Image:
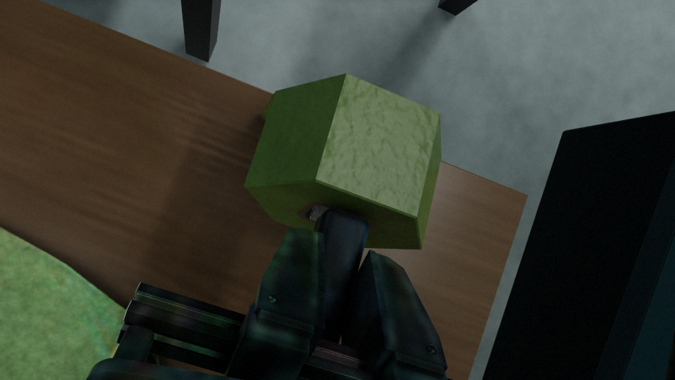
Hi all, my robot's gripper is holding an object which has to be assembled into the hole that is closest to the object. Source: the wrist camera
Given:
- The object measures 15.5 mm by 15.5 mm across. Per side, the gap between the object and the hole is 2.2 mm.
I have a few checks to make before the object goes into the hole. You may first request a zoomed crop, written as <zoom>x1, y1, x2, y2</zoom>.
<zoom>260, 160, 440, 340</zoom>
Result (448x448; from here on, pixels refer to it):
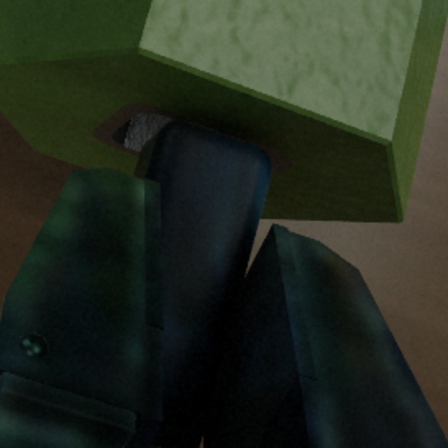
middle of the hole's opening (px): [189, 148]
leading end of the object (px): [210, 141]
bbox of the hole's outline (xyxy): [104, 108, 280, 184]
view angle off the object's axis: 73°
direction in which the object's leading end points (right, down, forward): [0.26, -0.91, 0.33]
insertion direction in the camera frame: [0.25, -0.91, 0.33]
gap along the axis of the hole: 2 mm
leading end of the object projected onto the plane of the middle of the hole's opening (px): [214, 126]
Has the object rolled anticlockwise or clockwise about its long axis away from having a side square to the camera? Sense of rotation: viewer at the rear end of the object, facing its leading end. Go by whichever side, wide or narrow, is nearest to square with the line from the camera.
clockwise
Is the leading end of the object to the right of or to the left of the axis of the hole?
right
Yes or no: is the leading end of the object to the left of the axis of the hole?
no
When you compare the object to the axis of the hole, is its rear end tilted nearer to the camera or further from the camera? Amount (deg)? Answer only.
0°
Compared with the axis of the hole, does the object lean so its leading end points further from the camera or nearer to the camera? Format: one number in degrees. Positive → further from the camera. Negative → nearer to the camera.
0
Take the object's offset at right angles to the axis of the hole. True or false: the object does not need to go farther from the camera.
False
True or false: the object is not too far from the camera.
True
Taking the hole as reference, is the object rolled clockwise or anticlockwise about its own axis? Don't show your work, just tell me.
anticlockwise
